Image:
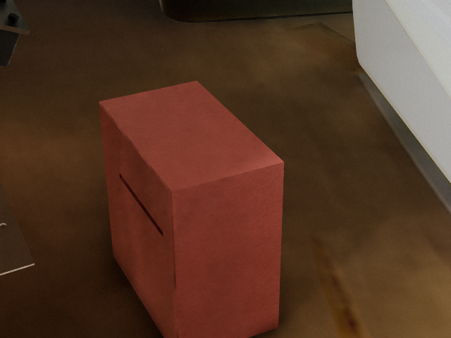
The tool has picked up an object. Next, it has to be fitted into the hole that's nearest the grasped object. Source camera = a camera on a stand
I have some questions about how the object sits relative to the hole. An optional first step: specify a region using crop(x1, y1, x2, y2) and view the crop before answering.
crop(0, 90, 220, 310)
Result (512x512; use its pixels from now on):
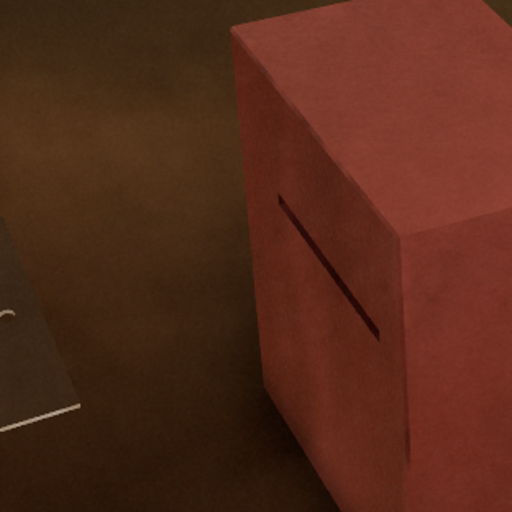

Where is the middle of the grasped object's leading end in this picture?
(40, 308)

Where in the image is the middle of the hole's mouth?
(326, 264)

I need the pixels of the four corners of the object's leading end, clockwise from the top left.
(2, 216), (80, 403), (80, 407), (3, 220)

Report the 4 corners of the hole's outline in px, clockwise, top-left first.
(277, 191), (379, 330), (380, 344), (278, 204)

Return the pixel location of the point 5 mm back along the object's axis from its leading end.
(14, 315)

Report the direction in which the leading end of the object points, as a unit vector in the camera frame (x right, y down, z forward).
[0.89, -0.26, 0.38]

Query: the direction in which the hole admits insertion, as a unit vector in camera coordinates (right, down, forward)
[0.90, -0.23, 0.37]

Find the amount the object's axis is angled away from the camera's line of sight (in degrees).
82

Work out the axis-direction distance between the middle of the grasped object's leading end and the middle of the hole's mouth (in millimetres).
47

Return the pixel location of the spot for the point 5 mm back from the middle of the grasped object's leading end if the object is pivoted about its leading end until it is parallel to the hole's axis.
(14, 315)

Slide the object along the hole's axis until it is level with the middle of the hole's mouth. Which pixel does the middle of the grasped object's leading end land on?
(267, 249)

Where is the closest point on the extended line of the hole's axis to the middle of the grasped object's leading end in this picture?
(77, 330)

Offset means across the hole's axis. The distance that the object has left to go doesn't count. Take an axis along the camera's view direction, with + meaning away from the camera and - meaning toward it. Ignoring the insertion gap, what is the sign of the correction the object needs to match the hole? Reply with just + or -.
-

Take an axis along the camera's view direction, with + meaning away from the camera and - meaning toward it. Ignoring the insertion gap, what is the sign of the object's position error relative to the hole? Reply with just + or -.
+

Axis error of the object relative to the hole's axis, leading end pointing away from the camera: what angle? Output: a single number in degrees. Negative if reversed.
0

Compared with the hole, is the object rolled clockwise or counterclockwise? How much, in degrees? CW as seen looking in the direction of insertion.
17° clockwise

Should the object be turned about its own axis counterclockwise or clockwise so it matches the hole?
counterclockwise
